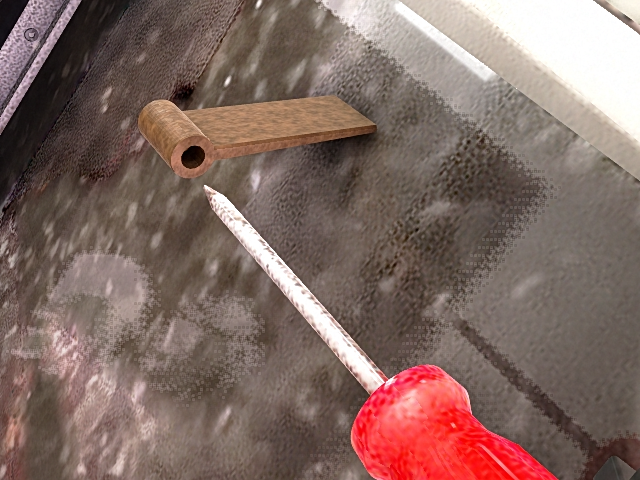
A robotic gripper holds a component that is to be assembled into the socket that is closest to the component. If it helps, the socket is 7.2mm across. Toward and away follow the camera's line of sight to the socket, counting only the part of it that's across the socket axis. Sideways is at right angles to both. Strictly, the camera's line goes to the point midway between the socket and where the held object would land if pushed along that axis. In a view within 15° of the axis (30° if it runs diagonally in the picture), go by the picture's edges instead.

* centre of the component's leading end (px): (205, 187)
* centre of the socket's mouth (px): (193, 157)
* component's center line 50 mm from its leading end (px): (293, 289)
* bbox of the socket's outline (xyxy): [181, 145, 205, 168]
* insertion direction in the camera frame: [-0.51, -0.51, 0.70]
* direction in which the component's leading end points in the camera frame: [-0.51, -0.52, 0.69]
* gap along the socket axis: 12.3 mm
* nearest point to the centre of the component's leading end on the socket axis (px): (210, 176)
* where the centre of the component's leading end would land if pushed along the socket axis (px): (187, 167)
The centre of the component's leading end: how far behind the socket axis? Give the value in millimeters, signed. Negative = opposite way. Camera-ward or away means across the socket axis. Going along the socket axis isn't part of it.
+1.5
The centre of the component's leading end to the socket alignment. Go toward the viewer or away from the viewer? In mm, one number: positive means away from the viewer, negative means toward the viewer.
-1.5
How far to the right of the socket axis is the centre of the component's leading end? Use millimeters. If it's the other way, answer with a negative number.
-3.1
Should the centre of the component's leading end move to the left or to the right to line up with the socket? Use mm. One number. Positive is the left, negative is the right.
-3.1
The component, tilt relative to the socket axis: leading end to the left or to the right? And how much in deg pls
right, 1 degree
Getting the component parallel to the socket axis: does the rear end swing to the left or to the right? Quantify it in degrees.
right, 1 degree
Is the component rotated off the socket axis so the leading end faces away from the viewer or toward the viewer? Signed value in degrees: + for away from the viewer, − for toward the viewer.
-1
